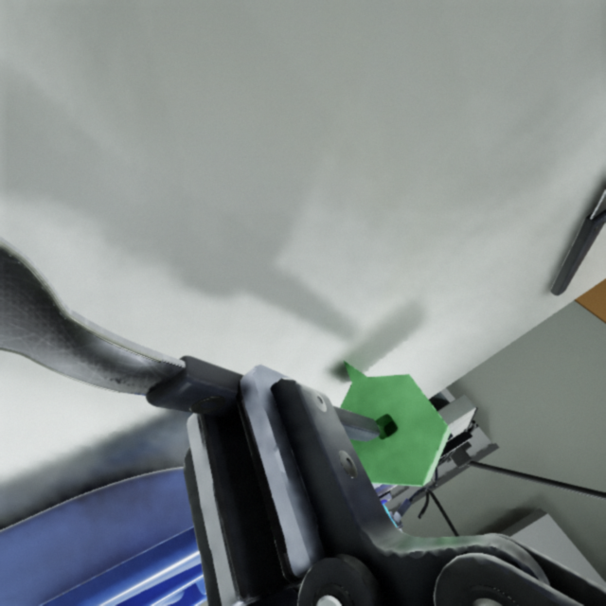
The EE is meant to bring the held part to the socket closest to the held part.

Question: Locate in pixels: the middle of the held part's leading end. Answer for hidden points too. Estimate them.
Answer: [370, 430]
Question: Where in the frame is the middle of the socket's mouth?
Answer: [384, 426]
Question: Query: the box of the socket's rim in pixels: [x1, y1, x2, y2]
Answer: [372, 414, 397, 439]
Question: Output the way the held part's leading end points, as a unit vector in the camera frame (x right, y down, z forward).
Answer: [0.52, 0.40, 0.75]
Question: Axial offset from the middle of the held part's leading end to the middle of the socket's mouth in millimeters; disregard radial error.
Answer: Unclear when looking along the axis: about 4 to 22 mm. A look from the side would help.
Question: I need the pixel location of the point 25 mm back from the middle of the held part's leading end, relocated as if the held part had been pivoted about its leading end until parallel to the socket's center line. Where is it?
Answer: [355, 426]
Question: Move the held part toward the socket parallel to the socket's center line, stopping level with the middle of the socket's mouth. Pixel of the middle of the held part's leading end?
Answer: [374, 431]
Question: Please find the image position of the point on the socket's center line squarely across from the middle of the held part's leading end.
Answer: [381, 425]
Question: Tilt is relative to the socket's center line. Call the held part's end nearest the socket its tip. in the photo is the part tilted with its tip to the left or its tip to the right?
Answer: right
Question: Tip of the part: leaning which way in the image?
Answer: Right
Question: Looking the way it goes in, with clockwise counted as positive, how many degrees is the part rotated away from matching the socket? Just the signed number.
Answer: +6
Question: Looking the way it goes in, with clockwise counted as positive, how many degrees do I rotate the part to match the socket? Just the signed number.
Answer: -6
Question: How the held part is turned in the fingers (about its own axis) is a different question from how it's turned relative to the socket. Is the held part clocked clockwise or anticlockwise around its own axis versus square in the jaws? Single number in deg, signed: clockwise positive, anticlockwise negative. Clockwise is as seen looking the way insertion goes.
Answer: 7
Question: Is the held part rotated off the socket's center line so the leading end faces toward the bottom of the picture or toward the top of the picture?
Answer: down
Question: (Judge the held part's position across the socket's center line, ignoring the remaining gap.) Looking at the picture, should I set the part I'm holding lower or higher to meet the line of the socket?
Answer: higher
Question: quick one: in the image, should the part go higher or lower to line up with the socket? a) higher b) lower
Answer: a
